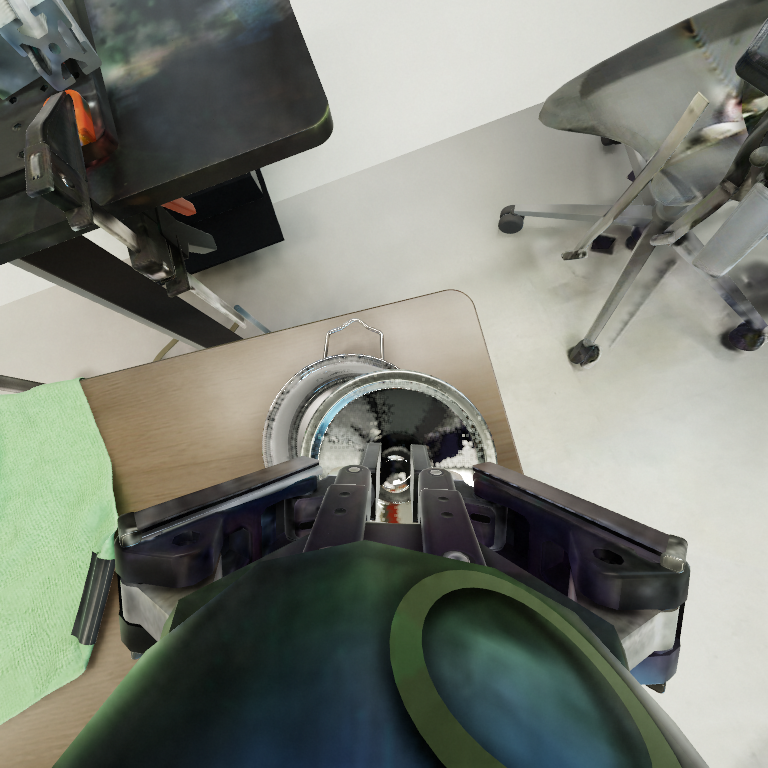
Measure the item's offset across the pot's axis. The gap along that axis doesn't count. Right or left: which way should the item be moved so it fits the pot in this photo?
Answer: left
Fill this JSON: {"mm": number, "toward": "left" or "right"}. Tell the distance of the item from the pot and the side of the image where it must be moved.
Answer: {"mm": 27.4, "toward": "left"}
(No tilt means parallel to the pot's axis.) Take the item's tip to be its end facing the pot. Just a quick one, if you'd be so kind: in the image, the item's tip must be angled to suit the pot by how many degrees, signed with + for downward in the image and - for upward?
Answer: +16°
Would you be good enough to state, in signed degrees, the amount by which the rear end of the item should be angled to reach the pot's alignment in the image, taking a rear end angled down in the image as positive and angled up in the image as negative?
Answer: -16°
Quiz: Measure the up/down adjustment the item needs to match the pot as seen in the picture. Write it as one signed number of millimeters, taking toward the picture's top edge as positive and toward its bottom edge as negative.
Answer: +13.6 mm
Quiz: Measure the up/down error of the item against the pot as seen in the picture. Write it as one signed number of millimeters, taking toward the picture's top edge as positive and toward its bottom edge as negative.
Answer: -13.6 mm
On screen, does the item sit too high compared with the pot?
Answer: No
